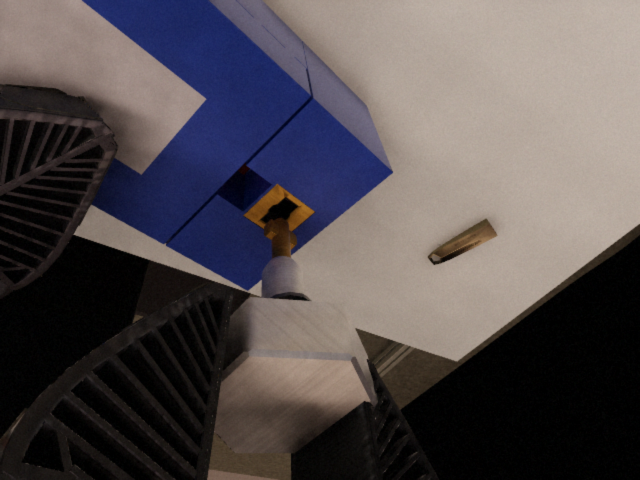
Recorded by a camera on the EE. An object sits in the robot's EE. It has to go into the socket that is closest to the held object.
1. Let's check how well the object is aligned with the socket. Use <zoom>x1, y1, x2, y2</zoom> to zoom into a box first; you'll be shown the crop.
<zoom>190, 140, 360, 310</zoom>
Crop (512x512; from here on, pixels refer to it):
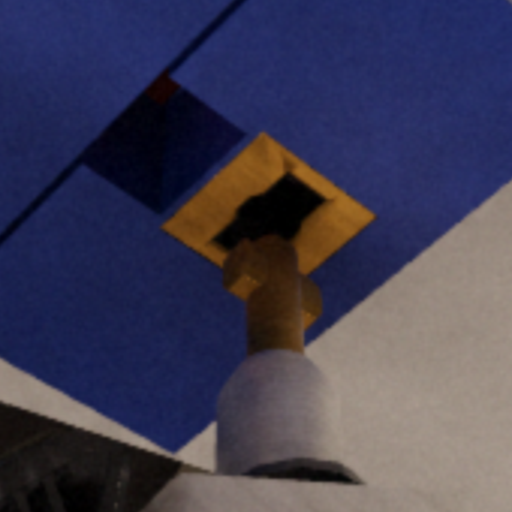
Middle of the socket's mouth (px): (269, 222)
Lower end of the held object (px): (270, 243)
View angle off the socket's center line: 38°
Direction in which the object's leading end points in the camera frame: [-0.10, -0.59, 0.80]
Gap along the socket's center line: 3.3 mm
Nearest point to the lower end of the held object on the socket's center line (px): (269, 240)
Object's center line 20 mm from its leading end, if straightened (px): (275, 365)
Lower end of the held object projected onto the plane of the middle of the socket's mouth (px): (269, 226)
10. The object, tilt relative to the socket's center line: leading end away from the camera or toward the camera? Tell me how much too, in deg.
5° away
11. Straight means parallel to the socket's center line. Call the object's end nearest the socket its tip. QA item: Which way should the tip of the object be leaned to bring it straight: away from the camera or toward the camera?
The tip should be leaned 5° toward the camera.
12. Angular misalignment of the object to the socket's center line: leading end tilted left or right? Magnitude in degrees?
0°
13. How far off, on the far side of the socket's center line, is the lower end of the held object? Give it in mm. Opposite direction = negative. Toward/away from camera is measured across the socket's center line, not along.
+0.5
